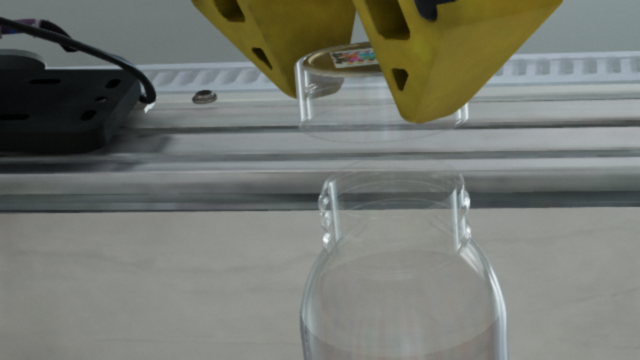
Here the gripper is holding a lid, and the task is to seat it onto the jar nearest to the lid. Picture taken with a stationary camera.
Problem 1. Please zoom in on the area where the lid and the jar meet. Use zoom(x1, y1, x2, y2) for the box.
zoom(220, 0, 520, 300)
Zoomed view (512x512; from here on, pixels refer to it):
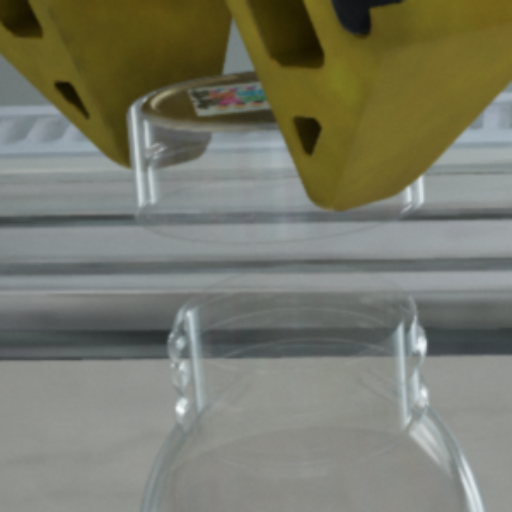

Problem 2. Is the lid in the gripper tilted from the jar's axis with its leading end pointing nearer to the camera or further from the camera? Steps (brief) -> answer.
If it were straight, the lid would be seen about 67° from end-on
It's seen about 76° from end-on
Its rear end leans 76 - 67 = 9° further from the camera, so its leading end points nearer to the camera
So: nearer

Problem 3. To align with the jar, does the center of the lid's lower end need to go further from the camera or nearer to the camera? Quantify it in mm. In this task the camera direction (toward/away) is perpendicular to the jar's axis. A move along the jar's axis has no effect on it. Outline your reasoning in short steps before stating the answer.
Leading end at (279, 205), jar at (294, 315)
Gap along the axis ≈ 15.5 mm
Pushed straight on, it lands at (288, 309)
Its miss has a component of 6.1 px further from the camera
Scale that way ≈ 3.21 px/mm
Offset = 6.1 / 3.21 = 1.9 mm
So: 1.9 mm nearer
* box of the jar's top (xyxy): [173, 263, 417, 372]
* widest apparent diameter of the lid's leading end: 291 px
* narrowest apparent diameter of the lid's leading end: 72 px
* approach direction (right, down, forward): [0.10, 0.90, 0.43]
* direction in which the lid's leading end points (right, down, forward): [0.09, 0.95, 0.29]
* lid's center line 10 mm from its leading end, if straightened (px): (274, 135)
